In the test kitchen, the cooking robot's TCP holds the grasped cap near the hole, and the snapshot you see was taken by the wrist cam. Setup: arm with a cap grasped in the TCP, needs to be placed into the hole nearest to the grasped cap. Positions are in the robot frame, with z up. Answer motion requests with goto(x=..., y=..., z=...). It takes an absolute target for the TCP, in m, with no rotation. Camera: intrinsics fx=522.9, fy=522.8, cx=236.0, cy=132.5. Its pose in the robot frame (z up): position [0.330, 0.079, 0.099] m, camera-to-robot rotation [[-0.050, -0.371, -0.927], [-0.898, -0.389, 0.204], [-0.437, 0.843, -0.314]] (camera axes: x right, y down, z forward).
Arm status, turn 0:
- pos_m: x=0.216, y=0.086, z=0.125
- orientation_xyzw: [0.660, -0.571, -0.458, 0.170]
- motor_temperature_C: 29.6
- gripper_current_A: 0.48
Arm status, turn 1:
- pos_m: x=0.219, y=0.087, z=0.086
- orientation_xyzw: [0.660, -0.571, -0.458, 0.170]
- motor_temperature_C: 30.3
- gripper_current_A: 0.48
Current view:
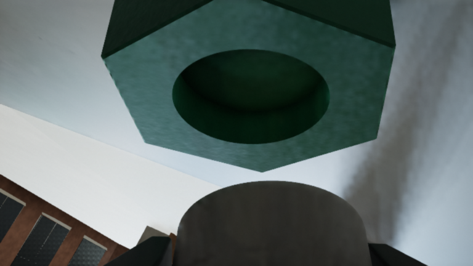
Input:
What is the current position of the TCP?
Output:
x=0.219, y=0.087, z=0.086

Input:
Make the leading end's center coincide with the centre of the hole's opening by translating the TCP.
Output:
goto(x=0.206, y=0.106, z=0.056)
